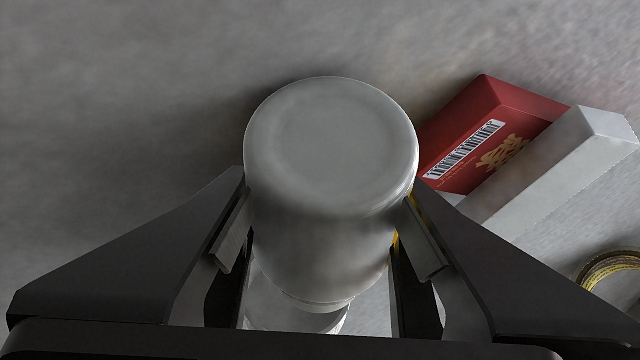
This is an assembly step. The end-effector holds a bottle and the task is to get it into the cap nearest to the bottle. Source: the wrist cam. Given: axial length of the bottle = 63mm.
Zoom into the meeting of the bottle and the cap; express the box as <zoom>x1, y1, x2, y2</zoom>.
<zoom>160, 50, 450, 340</zoom>
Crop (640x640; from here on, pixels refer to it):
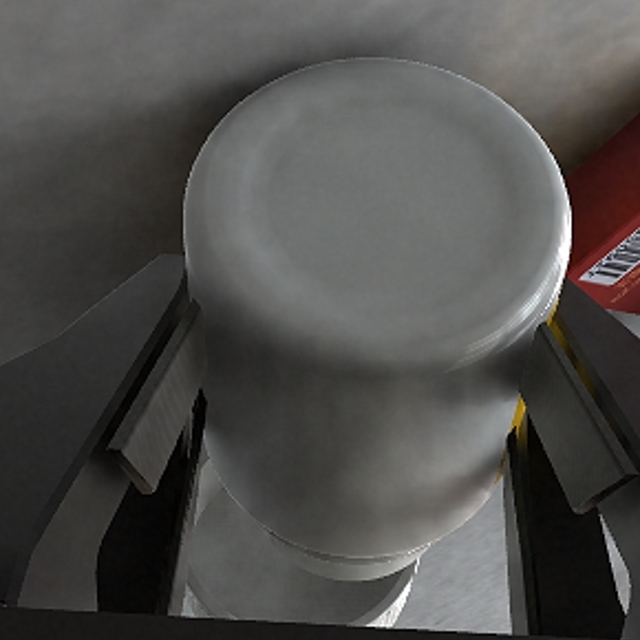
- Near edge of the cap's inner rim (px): x=288, y=634
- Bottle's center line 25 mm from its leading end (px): x=360, y=393
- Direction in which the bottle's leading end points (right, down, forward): [-0.04, 0.54, 0.84]
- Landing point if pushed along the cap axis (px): x=349, y=508
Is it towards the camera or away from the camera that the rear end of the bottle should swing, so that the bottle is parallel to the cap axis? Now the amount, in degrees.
Towards, 1°
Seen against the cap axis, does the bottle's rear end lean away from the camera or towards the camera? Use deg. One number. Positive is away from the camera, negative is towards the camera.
1
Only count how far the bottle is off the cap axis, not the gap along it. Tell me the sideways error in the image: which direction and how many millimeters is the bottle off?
Right, 6 mm
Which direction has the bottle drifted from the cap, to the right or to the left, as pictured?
It has drifted to the right.
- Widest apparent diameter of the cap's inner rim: 231 px
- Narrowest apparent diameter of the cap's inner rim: 213 px
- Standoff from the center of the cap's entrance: 6 mm
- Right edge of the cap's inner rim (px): x=413, y=531
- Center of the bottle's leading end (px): x=351, y=488
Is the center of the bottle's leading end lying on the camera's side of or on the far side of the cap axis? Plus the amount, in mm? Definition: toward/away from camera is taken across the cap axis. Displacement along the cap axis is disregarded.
Far side, 2 mm
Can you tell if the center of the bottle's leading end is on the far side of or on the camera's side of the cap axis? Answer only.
Far side
